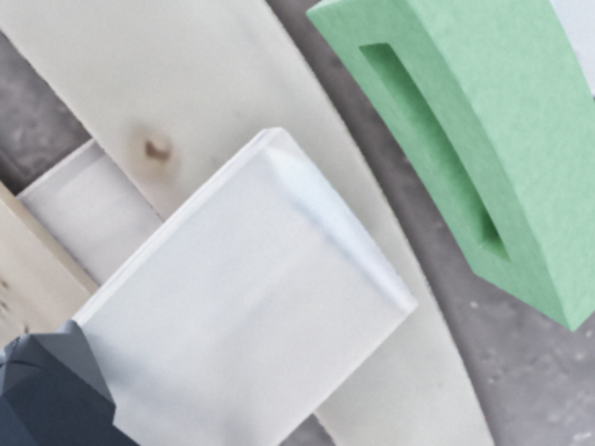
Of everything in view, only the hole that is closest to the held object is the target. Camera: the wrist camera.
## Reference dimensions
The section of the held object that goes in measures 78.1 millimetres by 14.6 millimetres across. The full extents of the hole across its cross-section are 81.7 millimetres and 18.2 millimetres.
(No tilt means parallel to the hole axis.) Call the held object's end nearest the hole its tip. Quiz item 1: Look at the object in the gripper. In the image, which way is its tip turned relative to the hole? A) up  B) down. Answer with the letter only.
A

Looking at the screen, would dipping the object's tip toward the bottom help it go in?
Yes

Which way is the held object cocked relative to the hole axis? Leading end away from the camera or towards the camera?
away

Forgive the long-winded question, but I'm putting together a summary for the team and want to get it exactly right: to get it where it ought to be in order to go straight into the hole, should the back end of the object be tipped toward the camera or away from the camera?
Away

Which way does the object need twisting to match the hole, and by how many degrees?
Clockwise, 2°

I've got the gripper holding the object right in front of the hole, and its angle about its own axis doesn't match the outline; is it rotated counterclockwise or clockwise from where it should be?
It's rotated 2° counterclockwise from where it should be.

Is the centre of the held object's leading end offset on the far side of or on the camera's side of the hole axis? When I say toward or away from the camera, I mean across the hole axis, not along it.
far side

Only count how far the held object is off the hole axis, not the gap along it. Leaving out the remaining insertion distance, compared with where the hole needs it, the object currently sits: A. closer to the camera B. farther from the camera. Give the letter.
B

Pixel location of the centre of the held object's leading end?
(350, 218)

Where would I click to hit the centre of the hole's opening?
(444, 157)

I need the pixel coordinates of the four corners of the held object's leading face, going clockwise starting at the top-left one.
(267, 126), (287, 123), (420, 304), (397, 294)

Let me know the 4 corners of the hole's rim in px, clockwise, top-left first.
(357, 46), (388, 42), (512, 263), (480, 247)

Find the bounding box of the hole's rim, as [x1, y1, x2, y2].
[357, 42, 512, 263]

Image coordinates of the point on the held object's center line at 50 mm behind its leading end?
(243, 326)

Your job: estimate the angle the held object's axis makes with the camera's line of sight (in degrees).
72°

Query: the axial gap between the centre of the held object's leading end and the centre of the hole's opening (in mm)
32 mm

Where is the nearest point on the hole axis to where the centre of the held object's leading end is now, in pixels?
(369, 221)

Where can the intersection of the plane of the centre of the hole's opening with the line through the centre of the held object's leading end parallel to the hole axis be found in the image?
(419, 159)

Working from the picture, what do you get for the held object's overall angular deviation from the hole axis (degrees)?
8°
